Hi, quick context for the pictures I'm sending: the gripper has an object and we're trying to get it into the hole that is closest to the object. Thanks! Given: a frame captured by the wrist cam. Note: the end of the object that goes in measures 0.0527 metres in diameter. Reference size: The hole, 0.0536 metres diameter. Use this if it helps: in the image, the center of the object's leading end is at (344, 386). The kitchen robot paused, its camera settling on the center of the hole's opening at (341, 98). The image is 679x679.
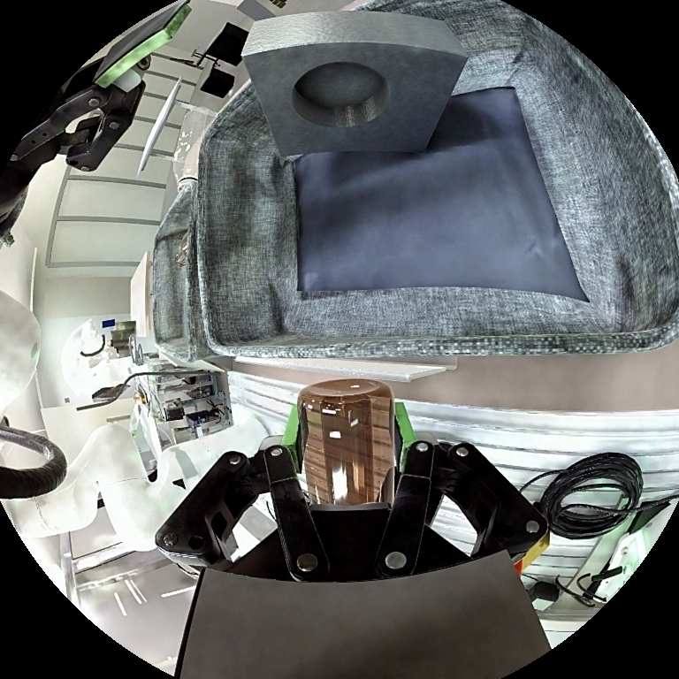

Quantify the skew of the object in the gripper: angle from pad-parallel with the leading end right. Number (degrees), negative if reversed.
-2

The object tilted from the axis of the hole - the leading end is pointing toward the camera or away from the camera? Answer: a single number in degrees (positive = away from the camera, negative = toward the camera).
+1

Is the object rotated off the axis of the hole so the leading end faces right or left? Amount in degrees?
1° left

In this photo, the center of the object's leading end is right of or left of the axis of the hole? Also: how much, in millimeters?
8.0 mm left

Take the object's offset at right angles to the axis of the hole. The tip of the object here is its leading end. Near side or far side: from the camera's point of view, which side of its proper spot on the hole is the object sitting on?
Far side

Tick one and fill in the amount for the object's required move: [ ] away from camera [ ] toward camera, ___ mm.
Toward camera, 29.9 mm

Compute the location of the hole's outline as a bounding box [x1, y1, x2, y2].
[291, 61, 390, 127]

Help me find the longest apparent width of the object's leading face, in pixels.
90

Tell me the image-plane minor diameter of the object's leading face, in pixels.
20

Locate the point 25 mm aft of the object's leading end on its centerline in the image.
(347, 429)

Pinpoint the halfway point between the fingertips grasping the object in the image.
(347, 414)

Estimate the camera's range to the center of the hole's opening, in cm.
16.2 cm

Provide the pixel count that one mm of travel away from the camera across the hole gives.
1.2

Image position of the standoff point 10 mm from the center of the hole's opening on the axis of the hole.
(342, 108)

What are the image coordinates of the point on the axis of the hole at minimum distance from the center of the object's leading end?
(362, 401)

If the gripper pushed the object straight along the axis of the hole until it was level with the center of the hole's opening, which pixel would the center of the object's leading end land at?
(330, 131)

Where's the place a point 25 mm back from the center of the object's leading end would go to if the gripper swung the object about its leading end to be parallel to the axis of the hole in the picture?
(346, 429)
